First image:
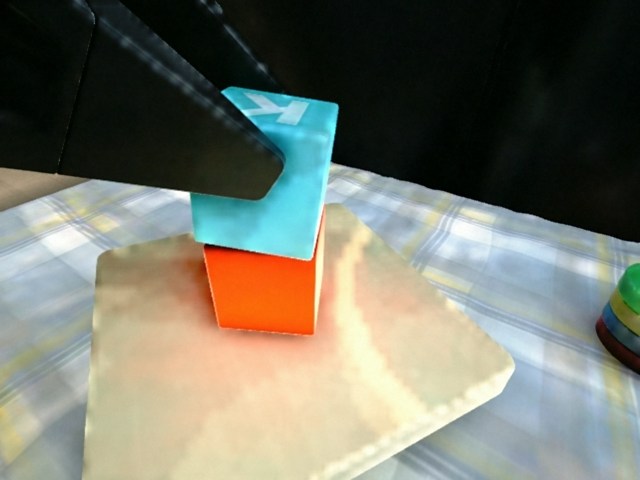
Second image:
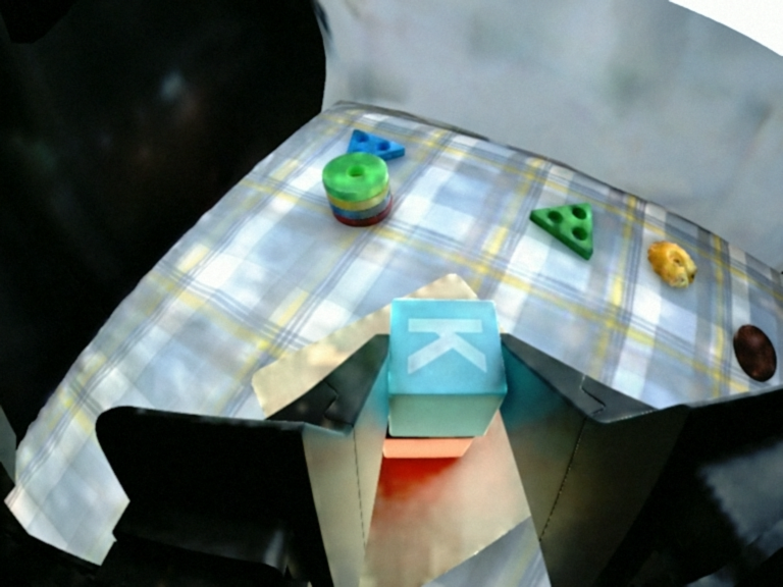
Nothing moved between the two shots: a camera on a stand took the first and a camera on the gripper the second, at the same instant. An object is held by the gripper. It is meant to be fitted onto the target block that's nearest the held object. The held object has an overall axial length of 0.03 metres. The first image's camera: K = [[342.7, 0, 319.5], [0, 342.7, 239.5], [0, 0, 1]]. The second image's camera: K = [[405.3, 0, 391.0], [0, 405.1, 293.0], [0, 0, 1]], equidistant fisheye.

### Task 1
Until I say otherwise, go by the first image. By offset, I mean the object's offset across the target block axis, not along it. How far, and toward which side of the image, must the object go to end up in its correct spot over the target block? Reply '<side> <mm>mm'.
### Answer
right 1.1mm
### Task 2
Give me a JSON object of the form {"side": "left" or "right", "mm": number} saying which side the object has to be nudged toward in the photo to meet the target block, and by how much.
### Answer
{"side": "right", "mm": 1.1}
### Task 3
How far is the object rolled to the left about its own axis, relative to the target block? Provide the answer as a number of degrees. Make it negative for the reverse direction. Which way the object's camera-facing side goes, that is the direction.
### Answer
1.5
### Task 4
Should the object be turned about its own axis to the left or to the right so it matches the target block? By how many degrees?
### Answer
Right, 1.5 degrees
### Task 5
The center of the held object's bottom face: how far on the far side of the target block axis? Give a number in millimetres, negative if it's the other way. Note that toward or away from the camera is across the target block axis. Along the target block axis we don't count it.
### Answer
-2.6
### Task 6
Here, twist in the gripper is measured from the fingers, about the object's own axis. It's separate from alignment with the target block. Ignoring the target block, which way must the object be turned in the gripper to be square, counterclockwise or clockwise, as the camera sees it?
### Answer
It must be turned counterclockwise in the gripper.
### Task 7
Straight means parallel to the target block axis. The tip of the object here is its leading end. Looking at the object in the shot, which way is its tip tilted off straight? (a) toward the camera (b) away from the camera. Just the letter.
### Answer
b
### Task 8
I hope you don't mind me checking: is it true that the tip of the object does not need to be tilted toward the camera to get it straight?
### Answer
No
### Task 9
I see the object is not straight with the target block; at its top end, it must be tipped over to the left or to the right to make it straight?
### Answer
It must be tipped to the left.
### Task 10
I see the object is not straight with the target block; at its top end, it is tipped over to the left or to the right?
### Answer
It is tipped to the right.
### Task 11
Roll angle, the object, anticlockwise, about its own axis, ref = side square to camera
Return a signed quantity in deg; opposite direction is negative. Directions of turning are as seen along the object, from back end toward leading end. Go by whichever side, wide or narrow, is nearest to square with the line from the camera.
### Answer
-12.3
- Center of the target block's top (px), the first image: (270, 221)
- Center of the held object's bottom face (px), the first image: (266, 221)
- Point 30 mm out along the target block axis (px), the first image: (263, 112)
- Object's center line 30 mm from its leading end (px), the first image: (271, 109)
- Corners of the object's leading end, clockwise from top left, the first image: (231, 189), (323, 205), (311, 262), (192, 242)
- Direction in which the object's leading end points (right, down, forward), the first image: [-0.13, 0.81, 0.57]
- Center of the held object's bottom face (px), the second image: (436, 394)
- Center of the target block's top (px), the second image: (427, 395)
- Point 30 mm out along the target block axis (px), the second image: (434, 354)
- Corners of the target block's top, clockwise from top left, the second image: (382, 354), (469, 353), (476, 438), (380, 439)
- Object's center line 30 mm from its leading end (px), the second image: (446, 343)
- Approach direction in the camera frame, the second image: [0.02, 0.56, 0.83]
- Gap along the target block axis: 1.5 mm
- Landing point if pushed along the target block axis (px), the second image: (436, 396)
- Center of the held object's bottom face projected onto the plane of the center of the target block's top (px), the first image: (266, 226)
